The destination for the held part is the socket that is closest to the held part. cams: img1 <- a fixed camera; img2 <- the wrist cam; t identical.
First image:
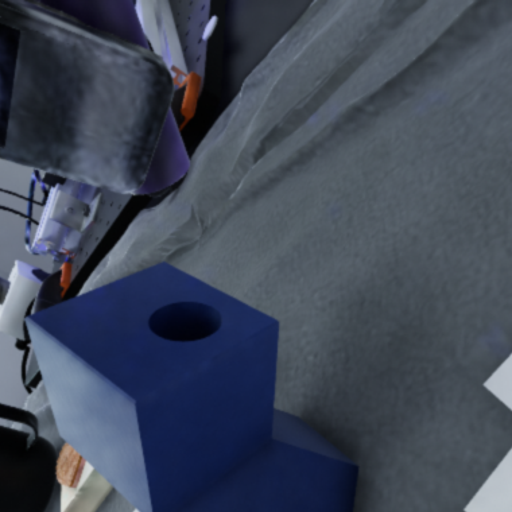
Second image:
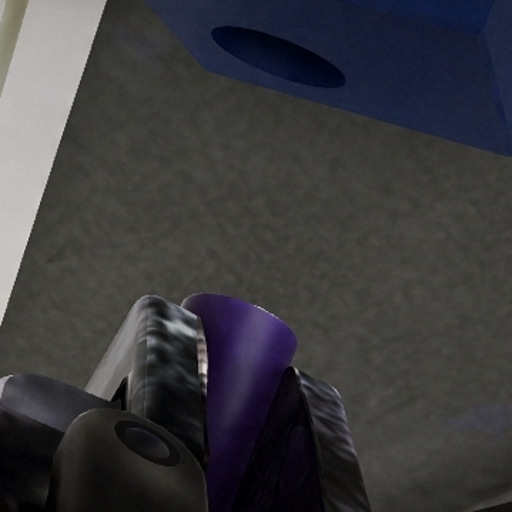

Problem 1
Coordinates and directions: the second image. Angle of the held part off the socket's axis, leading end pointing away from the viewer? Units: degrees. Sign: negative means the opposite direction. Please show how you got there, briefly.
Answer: If it were straight, the held part would be seen about 87° from end-on
It's seen about 69° from end-on
Its rear end leans 87 - 69 = 18° toward the viewer, so its leading end points away from the viewer
=> 18
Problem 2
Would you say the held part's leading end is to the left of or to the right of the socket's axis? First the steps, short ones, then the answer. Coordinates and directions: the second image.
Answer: Leading end at (240, 323), socket at (278, 58)
Gap along the axis ≈ 31.0 mm
Pushed straight in, it lands at (333, 74)
Its miss has a component of 57.2 px to the right
Scale that way ≈ 8.51 px/mm
Offset = 57.2 / 8.51 = 6.7 mm
=> right
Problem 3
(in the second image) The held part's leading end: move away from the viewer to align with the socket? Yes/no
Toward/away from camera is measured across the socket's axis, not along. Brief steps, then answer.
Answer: The second image: leading end at (240, 323), socket at (278, 58)
The first image: leading end at (156, 174), socket at (185, 320)
Let g be the gap along the axis, d the offset away from the second image's camera, and s the offset to the right in the second image
s ≈ 6.7 mm
In the second image it looks 29.6 mm out along the axis: 0.97 g + 0.25 d - 0.01 s = 29.6
In the first image it looks -3.7 mm across the axis (right is positive): 0.95 d - 0.33 s = -3.7
Solving: g = 31.0 mm, d = -1.6 mm
=> yes
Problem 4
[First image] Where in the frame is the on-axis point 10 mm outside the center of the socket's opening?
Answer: (182, 281)
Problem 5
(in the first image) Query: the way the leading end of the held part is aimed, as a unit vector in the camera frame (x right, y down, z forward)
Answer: [0.25, 0.63, 0.74]
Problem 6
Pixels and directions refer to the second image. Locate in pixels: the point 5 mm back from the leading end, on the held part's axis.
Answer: (225, 361)
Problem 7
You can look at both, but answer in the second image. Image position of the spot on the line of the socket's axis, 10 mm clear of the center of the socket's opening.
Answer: (248, 137)
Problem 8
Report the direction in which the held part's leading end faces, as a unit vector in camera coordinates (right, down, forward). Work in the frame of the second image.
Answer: [0.36, -0.89, 0.29]
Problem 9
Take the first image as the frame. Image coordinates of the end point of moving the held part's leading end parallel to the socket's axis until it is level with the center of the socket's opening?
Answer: (168, 308)
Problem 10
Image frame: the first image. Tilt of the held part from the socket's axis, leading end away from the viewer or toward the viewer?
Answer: away
